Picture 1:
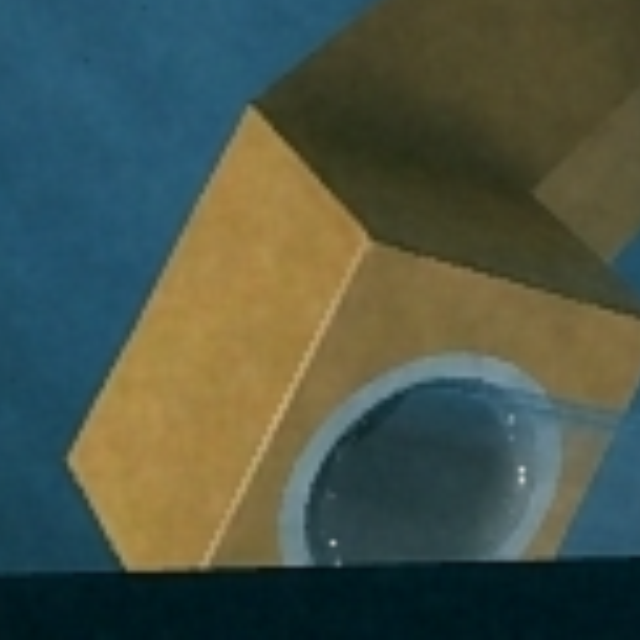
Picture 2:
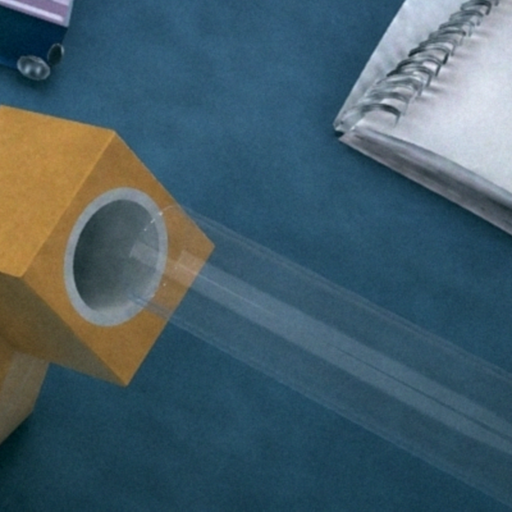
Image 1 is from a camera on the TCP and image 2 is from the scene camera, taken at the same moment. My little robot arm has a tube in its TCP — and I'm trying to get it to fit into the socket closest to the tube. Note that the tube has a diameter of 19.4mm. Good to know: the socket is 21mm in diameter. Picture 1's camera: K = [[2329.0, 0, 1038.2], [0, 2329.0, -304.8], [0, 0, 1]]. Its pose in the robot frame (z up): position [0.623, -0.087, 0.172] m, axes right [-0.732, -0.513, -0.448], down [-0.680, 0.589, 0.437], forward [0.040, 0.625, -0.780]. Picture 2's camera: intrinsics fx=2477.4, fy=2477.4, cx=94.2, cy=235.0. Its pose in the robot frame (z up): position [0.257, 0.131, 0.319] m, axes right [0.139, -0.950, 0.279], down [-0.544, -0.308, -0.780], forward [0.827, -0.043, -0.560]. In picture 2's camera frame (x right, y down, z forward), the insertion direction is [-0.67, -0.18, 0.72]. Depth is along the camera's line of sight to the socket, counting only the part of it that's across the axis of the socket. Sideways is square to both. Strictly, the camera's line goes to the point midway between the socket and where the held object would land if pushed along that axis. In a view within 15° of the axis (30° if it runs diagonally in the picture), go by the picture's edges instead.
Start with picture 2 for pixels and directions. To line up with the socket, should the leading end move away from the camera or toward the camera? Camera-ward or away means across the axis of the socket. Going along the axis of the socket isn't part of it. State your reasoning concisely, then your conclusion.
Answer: Picture 2: leading end at (155, 252), socket at (116, 257)
Picture 1: leading end at (423, 494), socket at (425, 491)
Let g be the gap along the axis, d the offset away from picture 2's camera, and s the offset downward in picture 2
s ≈ -2.7 mm
In picture 2 it looks 6.4 mm out along the axis: 0.7 g + 0.71 d = 6.4
In picture 1 it looks 0.1 mm out along the axis: 0.61 g - 0.65 d + 0.46 s = 0.1
Solving: g = 5.8 mm, d = 3.3 mm
So: Toward
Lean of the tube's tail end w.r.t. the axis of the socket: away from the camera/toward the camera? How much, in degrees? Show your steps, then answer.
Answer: If it were straight, the tube would be seen about 46° from end-on
It's seen about 63° from end-on
Its tail end leans 63 - 46 = 17° away from the camera, so its leading end points toward the camera
So: 17 deg away
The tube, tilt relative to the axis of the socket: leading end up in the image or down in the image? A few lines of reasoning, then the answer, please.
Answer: Leading end at (155, 252)
50 mm back along its center line: (389, 375)
If it were straight, that would be at (366, 309)
The difference has a component of 58.0 px down in the image
At about 6.01 px/mm, that's 58.0 / 6.01 = 9.7 mm
Its tail end leans asin(9.7 / 50) = 11° that way, so its leading end points up in the image
So: Up
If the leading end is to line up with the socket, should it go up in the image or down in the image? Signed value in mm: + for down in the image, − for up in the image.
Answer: 2.7
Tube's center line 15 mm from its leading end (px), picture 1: (528, 522)
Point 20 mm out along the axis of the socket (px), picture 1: (518, 611)
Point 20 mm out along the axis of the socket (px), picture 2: (195, 279)
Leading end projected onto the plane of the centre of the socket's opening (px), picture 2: (133, 246)
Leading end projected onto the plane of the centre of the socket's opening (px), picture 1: (398, 462)
